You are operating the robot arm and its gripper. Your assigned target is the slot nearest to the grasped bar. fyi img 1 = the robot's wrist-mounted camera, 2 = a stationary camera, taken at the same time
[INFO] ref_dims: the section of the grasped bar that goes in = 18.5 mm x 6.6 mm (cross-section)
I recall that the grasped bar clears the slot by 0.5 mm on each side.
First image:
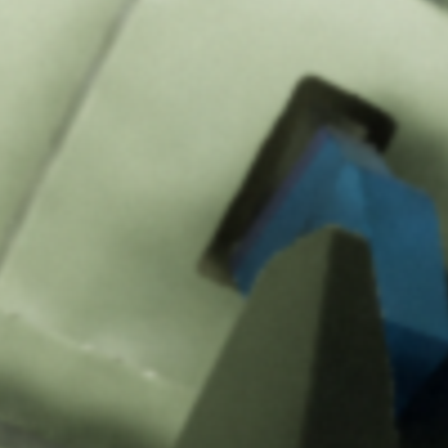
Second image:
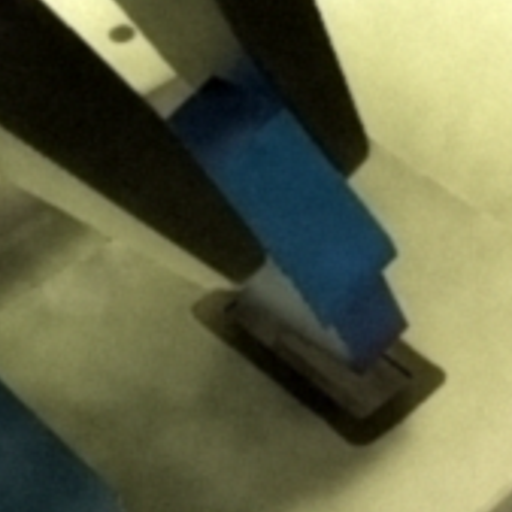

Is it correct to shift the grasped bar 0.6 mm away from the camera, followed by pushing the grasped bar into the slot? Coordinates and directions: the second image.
No. That move goes the wrong way. Tilt the grasped bar's tail end 20 deg right, pivoting on its leading end. Shift the grasped bar 0.6 mm towards the camera. Then push it straight in.
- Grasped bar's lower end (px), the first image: (299, 205)
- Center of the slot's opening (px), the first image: (298, 195)
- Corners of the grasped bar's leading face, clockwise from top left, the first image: (323, 123), (373, 145), (277, 280), (227, 263)
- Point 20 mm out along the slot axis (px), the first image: (344, 254)
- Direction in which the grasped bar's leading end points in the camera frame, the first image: [-0.36, -0.57, 0.74]
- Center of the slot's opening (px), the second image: (316, 343)
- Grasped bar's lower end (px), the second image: (319, 312)
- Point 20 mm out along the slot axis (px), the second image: (314, 196)
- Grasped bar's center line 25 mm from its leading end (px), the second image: (216, 132)
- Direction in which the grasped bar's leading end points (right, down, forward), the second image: [0.44, 0.75, 0.50]
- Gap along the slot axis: 3.8 mm
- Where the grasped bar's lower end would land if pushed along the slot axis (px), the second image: (319, 338)
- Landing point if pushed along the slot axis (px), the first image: (292, 195)
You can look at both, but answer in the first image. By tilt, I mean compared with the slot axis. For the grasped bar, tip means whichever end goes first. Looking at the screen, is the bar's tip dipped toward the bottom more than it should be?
No
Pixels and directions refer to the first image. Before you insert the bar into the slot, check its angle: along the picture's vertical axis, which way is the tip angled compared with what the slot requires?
Up
